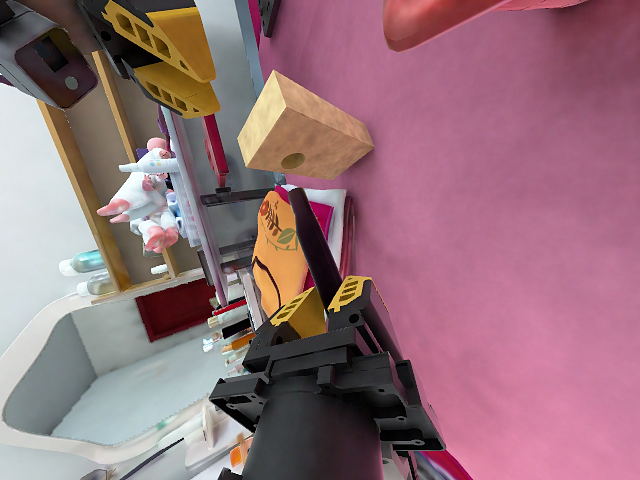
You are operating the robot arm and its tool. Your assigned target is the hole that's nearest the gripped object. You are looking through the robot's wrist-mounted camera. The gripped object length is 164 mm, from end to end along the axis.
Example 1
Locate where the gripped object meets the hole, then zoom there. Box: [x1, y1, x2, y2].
[240, 140, 370, 270]
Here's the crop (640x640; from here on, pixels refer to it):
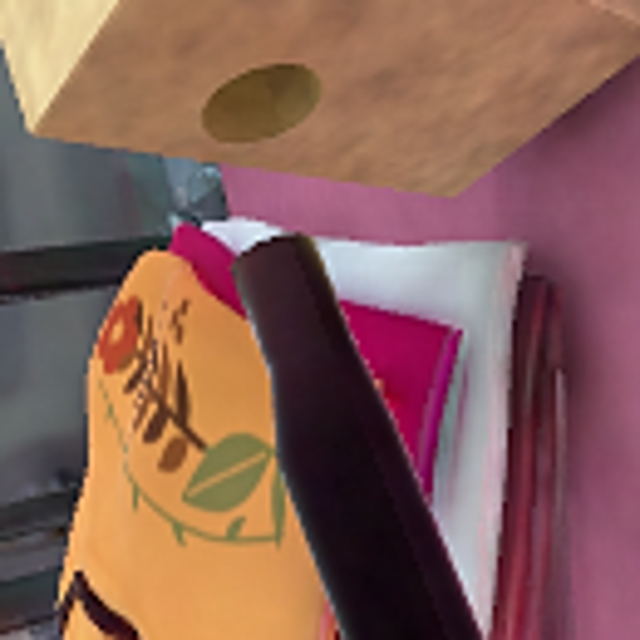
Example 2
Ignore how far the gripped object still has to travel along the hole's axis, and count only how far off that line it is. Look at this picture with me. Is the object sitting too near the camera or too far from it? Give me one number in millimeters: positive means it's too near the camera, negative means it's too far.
-7 mm
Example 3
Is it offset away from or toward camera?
Away
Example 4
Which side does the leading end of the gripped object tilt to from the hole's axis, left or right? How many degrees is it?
0.8° left
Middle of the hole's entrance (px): (262, 106)
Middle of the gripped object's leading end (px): (272, 253)
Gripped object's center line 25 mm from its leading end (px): (314, 372)
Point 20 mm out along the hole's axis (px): (294, 200)
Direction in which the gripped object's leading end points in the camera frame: [-0.34, -0.93, 0.13]
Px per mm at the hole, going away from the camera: 3.0
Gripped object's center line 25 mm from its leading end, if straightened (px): (312, 372)
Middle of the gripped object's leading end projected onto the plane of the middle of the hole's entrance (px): (232, 137)
